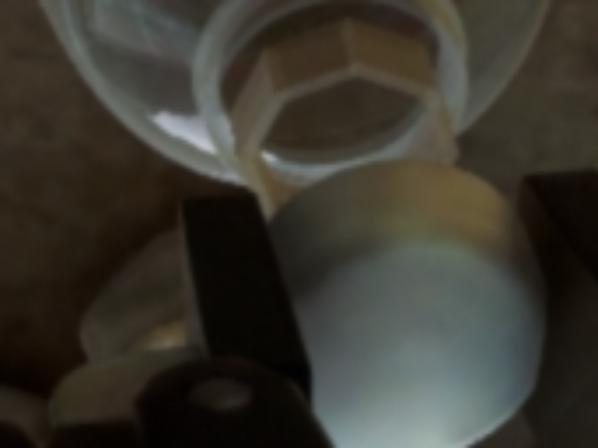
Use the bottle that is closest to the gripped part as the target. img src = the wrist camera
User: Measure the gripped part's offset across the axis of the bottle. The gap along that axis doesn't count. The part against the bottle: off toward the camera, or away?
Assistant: away

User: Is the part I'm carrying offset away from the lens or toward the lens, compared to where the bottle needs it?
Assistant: It's offset away from the lens.

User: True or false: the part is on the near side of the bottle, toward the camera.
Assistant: False

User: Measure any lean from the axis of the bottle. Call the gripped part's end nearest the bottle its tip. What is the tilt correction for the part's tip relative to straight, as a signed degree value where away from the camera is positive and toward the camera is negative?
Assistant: -7°

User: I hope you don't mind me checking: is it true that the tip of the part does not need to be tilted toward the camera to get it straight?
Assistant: No

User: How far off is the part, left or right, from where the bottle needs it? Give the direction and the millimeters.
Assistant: 0.8 mm right

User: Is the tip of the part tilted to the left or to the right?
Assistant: The tip is tilted to the left.

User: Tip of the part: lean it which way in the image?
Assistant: Right

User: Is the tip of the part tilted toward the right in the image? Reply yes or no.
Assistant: no
